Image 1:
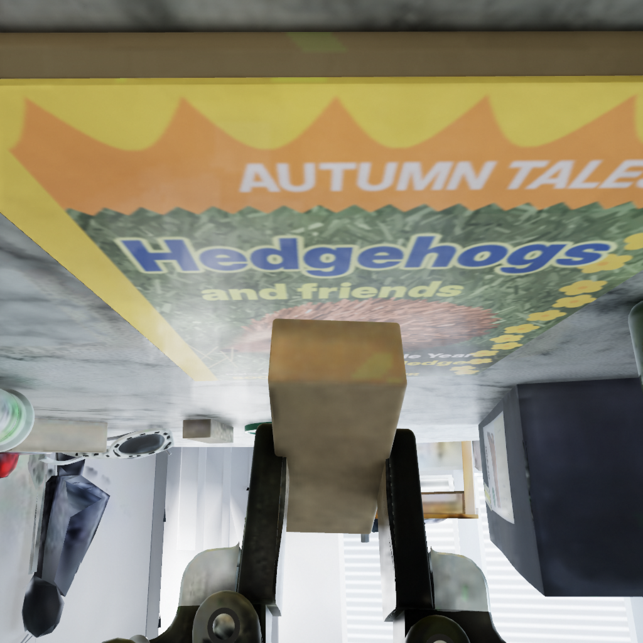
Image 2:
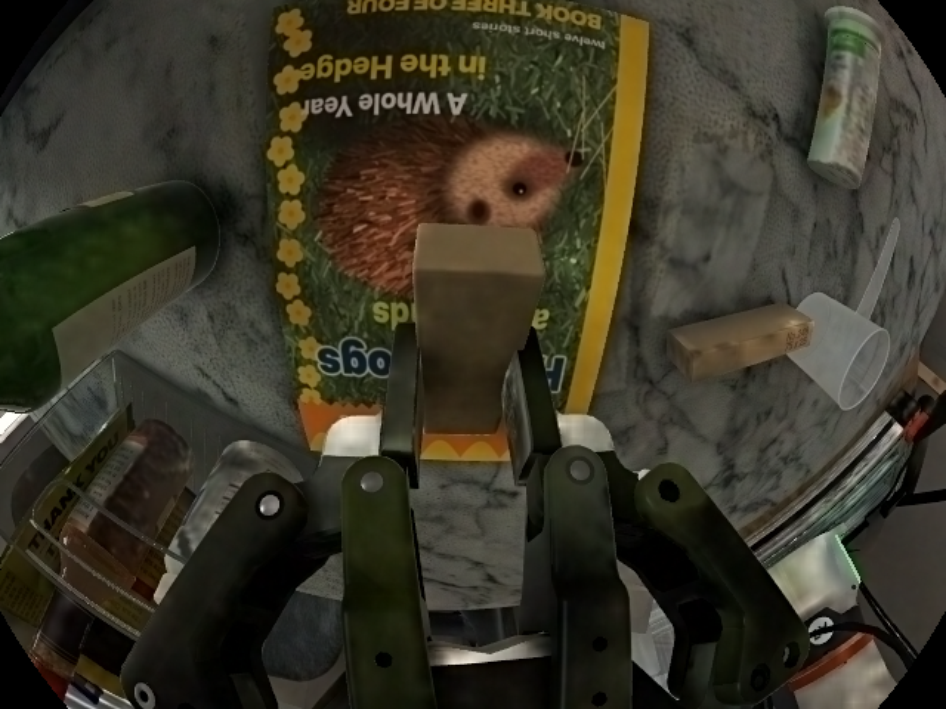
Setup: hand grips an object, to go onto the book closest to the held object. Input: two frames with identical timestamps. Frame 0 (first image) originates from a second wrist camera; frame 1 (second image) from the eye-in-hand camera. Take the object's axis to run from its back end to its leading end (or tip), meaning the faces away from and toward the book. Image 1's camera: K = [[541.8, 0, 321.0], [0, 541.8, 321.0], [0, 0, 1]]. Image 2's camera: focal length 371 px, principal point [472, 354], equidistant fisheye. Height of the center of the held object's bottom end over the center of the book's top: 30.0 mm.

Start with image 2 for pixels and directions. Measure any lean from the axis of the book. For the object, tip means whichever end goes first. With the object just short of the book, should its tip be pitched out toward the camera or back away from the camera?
Back away from the camera
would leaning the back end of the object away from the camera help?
no
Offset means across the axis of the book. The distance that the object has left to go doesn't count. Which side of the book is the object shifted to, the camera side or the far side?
The far side, 13.7 mm.
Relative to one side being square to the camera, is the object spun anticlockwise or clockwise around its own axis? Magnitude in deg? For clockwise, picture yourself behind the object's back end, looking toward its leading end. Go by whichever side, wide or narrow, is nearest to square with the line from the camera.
5° clockwise
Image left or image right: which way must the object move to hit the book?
Image left
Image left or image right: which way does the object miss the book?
Image right
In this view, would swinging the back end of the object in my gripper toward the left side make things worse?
No
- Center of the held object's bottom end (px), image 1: [330, 417]
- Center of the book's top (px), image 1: [350, 317]
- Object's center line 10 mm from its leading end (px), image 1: [330, 453]
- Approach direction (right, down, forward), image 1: [-0.03, -0.96, 0.28]
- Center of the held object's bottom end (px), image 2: [466, 332]
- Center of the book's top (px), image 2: [446, 257]
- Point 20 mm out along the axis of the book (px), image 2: [444, 274]
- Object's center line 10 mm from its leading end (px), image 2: [467, 361]
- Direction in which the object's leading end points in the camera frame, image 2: [-0.04, -0.81, 0.58]
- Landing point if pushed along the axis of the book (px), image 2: [465, 295]
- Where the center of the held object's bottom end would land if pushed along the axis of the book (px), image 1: [327, 302]
